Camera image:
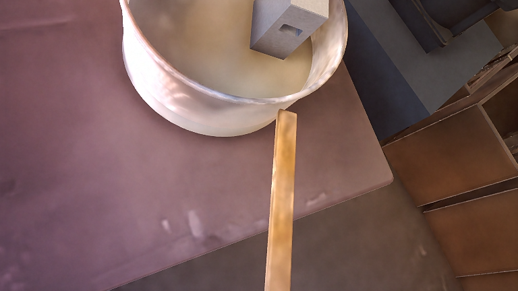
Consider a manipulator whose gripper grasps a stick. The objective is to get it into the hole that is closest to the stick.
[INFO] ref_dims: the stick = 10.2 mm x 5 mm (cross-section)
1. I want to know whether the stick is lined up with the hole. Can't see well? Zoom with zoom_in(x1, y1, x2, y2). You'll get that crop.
zoom_in(170, 0, 410, 240)
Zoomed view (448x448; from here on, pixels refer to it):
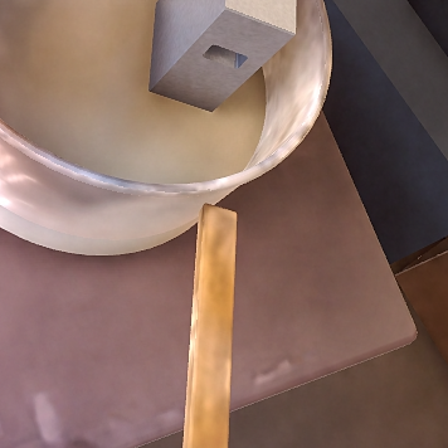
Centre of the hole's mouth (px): [225, 56]
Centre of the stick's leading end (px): [218, 211]
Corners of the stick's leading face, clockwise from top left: [204, 201], [238, 211], [230, 221], [197, 211]
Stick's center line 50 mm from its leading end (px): [209, 366]
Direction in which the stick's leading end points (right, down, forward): [0.07, -0.81, 0.59]
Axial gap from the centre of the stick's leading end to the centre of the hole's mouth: 50.6 mm
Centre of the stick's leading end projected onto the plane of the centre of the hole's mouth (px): [225, 59]

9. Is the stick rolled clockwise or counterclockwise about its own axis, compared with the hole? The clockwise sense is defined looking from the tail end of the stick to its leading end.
Counterclockwise

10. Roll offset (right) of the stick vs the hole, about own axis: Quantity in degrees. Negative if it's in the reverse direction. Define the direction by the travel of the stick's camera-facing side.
-6

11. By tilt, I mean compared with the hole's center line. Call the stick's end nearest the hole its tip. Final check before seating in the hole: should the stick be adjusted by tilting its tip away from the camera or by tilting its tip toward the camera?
It should be adjusted by tilting its tip 13° toward the camera.

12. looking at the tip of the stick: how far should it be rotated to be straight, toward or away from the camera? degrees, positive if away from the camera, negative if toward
-13°

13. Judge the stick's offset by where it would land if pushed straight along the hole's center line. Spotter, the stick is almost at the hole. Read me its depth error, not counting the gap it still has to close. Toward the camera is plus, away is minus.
-1.6 mm

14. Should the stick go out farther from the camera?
No
